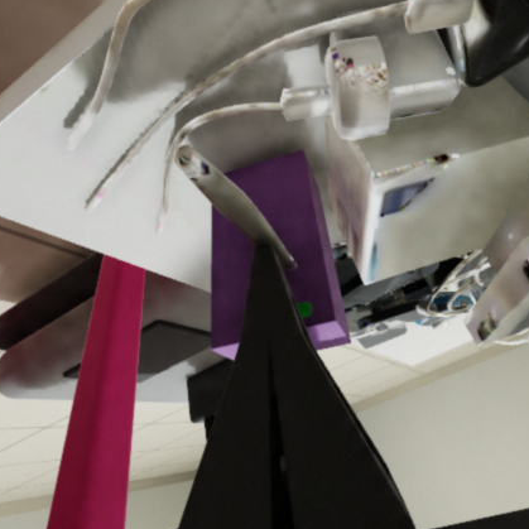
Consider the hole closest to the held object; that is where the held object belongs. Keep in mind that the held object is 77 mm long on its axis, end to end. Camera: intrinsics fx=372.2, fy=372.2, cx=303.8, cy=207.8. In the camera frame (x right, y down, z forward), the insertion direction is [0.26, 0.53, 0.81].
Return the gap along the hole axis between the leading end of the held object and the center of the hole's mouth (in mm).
1
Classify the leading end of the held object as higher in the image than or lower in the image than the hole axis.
higher
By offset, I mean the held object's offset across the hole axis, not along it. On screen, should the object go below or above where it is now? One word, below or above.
below
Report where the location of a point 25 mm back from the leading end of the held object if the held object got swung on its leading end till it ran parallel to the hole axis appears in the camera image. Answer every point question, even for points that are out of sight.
[265, 238]
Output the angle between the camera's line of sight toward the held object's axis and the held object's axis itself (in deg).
26
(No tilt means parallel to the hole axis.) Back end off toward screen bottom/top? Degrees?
Toward screen bottom, 4°
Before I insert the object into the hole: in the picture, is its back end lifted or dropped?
Dropped
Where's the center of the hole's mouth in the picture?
[297, 311]
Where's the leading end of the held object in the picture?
[288, 268]
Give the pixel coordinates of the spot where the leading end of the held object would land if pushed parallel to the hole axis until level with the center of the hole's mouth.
[289, 269]
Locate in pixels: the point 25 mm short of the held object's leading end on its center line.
[265, 243]
